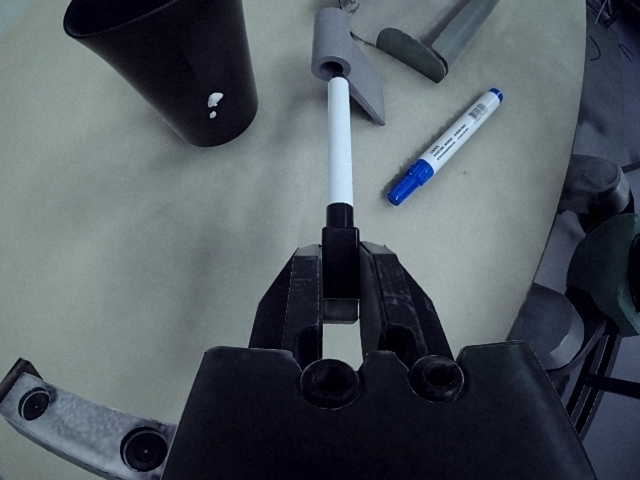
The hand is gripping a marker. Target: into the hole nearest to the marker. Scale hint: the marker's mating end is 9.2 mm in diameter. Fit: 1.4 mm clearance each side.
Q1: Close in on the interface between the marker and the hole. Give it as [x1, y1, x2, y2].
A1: [280, 30, 380, 130]
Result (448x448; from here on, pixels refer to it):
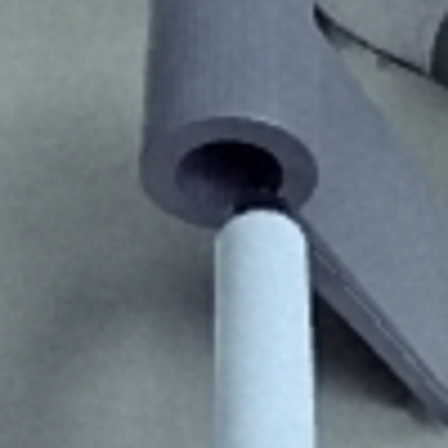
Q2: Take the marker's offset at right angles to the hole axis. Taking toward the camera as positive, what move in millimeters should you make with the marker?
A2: -2.1 mm
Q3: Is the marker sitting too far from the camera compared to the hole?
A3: No
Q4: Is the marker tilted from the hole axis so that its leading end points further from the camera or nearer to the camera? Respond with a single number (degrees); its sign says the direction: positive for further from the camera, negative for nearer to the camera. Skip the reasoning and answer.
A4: 11
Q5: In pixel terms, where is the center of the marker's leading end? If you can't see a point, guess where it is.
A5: (260, 213)
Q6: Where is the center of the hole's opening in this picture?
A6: (229, 176)
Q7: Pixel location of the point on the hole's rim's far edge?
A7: (229, 209)
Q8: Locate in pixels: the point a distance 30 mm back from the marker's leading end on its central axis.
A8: (263, 409)
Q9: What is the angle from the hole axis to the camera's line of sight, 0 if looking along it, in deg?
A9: 48°
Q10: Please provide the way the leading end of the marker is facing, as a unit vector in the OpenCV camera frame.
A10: [0.02, -0.93, 0.37]
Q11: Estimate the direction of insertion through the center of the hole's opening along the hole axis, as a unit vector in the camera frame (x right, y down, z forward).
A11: [0.03, -0.98, 0.18]
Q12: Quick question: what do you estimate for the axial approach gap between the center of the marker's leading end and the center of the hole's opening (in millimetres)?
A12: 7.5 mm
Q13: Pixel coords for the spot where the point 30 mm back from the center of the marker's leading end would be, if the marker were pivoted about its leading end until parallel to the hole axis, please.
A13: (260, 446)
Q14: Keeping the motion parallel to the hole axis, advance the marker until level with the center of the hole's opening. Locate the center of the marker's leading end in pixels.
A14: (260, 164)
